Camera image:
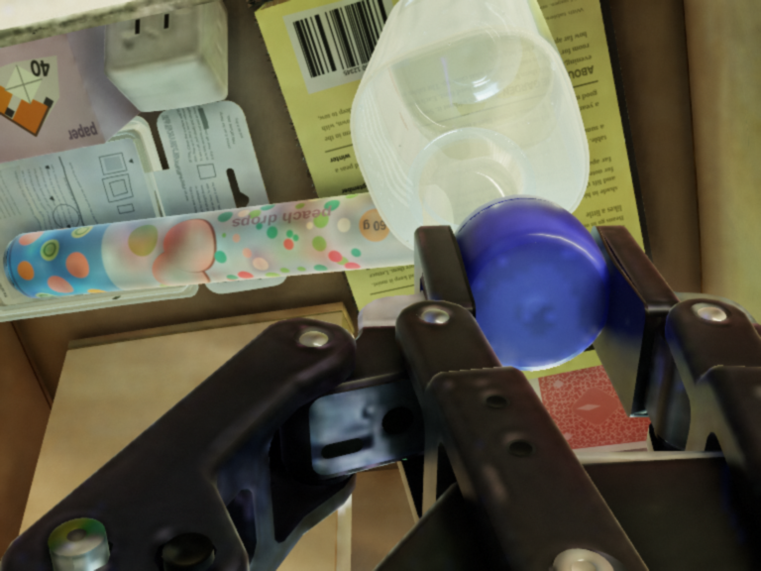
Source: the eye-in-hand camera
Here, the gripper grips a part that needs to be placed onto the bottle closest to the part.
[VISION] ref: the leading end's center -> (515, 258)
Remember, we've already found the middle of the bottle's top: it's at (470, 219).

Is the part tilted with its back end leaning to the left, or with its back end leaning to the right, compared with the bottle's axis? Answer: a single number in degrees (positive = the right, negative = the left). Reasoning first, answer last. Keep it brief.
Leading end at (515, 258)
20 mm back along its center line: (533, 302)
If it were straight, that would be at (520, 306)
The difference has a component of 14.0 px to the right
At about 5.52 px/mm, that's 14.0 / 5.52 = 2.5 mm
Its back end leans asin(2.5 / 20) = 7° that way, so its leading end points to the left
So: 7

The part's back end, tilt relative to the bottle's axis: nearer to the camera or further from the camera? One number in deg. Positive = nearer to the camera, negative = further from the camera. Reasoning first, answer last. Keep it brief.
If it were straight, the part would be seen about 27° from end-on
It's seen about 26° from end-on
Its back end leans 27 - 26 = 1° nearer to the camera, so its leading end points further from the camera
So: 1

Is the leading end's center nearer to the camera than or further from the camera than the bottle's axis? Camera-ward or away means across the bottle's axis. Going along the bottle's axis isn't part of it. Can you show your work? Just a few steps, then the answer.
Leading end at (515, 258), bottle at (470, 219)
Gap along the axis ≈ 28.1 mm
Pushed straight on, it lands at (509, 205)
Its miss has a component of 12.2 px nearer to the camera
Scale that way ≈ 3.91 px/mm
Offset = 12.2 / 3.91 = 3.1 mm
So: Nearer
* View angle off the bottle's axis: 24°
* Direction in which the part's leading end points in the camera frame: [-0.03, -0.43, 0.90]
